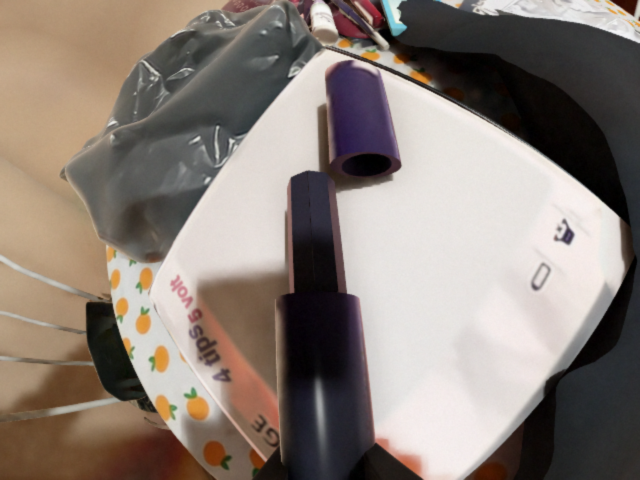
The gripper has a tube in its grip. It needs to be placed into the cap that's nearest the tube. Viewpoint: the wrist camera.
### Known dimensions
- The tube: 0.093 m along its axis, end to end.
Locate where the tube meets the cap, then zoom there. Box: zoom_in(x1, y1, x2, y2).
zoom_in(170, 70, 470, 370)
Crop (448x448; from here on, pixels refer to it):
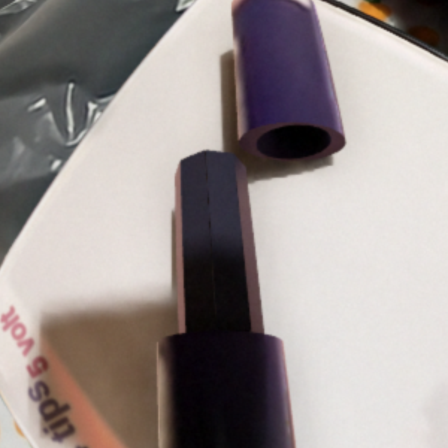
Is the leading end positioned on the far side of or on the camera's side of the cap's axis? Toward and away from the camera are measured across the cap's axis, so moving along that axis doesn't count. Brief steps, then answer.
Leading end at (210, 171), cap at (293, 142)
Gap along the axis ≈ 3.9 mm
Pushed straight in, it lands at (209, 153)
Its miss has a component of 4.9 px away from the camera
Scale that way ≈ 2.32 px/mm
Offset = 4.9 / 2.32 = 2.1 mm
Final answer: far side
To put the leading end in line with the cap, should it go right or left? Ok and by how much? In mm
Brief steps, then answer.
Leading end at (210, 171), cap at (293, 142)
Gap along the axis ≈ 3.9 mm
Pushed straight in, it lands at (209, 153)
Its miss has a component of 85.0 px left
Scale that way ≈ 5.19 px/mm
Offset = 85.0 / 5.19 = 16.4 mm
Final answer: 16.4 mm right
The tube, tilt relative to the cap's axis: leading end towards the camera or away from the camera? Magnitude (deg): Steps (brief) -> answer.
If it were straight, the tube would be seen about 66° from end-on
It's seen about 54° from end-on
Its rear end leans 66 - 54 = 12° towards the camera, so its leading end points away from the camera
Final answer: 12 deg away
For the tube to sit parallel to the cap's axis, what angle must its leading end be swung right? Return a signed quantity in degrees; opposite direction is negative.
2
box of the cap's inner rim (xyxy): [255, 124, 330, 158]
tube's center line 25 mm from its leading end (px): (218, 294)
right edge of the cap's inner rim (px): (331, 140)
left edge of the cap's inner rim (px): (255, 145)
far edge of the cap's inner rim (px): (291, 158)
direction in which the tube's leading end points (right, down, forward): [-0.07, -0.90, 0.43]
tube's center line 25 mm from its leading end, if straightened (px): (215, 301)
